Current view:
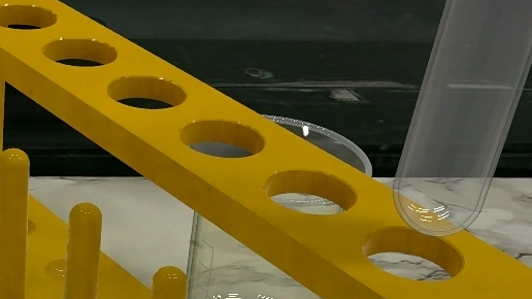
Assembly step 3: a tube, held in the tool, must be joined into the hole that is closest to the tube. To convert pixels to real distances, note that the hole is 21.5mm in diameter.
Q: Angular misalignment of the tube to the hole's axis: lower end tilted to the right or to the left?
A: left

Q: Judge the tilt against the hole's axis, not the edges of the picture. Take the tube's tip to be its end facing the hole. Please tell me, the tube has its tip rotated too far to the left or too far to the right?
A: Too far to the left.

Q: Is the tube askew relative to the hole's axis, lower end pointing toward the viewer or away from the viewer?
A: toward

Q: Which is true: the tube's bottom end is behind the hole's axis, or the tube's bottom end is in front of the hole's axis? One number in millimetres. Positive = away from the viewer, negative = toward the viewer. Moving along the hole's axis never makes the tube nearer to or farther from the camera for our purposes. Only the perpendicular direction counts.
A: 3

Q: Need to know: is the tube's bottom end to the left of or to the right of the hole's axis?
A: right

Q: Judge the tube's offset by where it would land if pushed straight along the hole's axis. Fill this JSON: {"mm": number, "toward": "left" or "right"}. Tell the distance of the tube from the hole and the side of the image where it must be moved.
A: {"mm": 2, "toward": "left"}
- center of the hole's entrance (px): (412, 252)
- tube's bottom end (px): (426, 230)
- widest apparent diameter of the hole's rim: 103 px
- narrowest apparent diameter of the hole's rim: 49 px
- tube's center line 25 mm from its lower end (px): (458, 128)
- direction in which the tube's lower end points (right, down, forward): [-0.16, 0.87, 0.47]
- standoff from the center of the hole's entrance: 5 mm
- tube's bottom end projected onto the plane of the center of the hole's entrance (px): (422, 248)
